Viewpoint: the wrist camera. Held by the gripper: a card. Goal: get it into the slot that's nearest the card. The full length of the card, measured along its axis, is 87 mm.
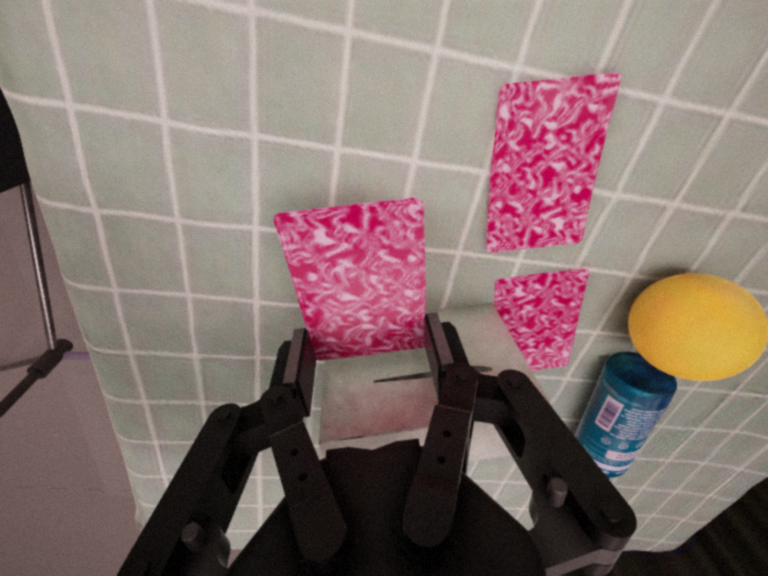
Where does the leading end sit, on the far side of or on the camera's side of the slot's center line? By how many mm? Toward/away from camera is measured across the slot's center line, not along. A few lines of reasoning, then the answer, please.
Leading end at [371, 354], slot at [432, 373]
Gap along the axis ≈ 11.7 mm
Pushed straight in, it lands at [373, 370]
Its miss has a component of 8.0 px away from the camera
Scale that way ≈ 1.41 px/mm
Offset = 8.0 / 1.41 = 5.7 mm
Final answer: Far side, 5.7 mm
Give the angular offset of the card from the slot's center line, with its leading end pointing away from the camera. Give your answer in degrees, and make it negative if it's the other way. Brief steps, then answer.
Leading end at [371, 354]
50 mm back along its center line: [360, 281]
If it were straight, that would be at [358, 273]
The difference has a component of 7.7 px towards the camera
At about 1.2 px/mm, that's 7.7 / 1.2 = 6.4 mm
Its back end leans asin(6.4 / 50) = 7° that way, so its leading end points away from the camera
Final answer: 7
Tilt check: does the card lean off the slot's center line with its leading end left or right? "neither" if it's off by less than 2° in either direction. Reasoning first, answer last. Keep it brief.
Leading end at [371, 354]
50 mm back along its center line: [360, 281]
If it were straight, that would be at [358, 273]
The difference has a component of 1.9 px right
At about 2.27 px/mm, that's 1.9 / 2.27 = 0.8 mm
Its back end leans asin(0.8 / 50) = 1° that way, so its leading end points left
Final answer: neither
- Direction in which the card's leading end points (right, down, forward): [0.07, 0.75, 0.65]
